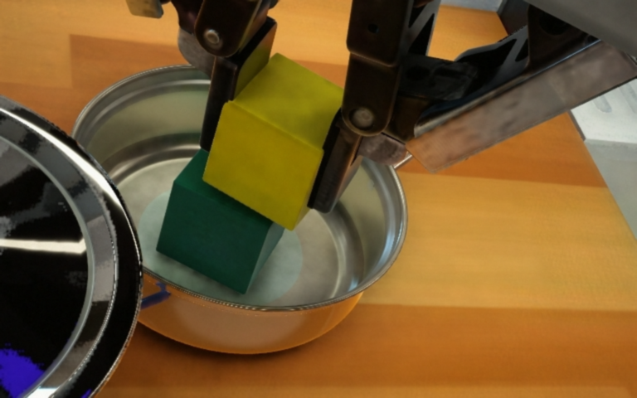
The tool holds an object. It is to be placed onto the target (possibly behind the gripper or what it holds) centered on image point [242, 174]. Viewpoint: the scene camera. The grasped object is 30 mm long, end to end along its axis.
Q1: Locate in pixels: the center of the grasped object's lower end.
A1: [270, 179]

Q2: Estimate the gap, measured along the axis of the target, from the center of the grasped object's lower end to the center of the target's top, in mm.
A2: 3.6 mm

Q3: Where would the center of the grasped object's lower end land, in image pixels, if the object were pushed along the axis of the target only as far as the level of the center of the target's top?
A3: [267, 188]

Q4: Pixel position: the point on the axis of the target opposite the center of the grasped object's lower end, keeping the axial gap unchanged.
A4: [245, 165]

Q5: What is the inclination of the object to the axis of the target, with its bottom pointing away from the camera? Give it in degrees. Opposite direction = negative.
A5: 0

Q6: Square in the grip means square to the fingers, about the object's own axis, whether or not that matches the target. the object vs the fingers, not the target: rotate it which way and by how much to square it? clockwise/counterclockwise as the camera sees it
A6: counterclockwise, 3°

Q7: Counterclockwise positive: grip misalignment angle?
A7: -3°

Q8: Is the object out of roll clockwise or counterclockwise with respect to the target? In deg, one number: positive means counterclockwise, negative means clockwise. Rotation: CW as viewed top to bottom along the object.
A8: -6

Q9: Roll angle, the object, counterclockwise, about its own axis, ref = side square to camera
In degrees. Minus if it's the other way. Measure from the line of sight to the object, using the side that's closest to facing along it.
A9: -16

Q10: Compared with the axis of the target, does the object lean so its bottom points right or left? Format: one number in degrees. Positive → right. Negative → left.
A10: 0

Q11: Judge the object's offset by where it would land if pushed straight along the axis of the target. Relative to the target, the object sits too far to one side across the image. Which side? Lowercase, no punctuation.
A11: right

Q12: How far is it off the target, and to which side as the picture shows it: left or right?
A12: 7.9 mm to the right

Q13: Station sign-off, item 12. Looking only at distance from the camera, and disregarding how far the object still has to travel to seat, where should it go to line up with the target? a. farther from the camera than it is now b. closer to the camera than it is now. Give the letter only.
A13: a
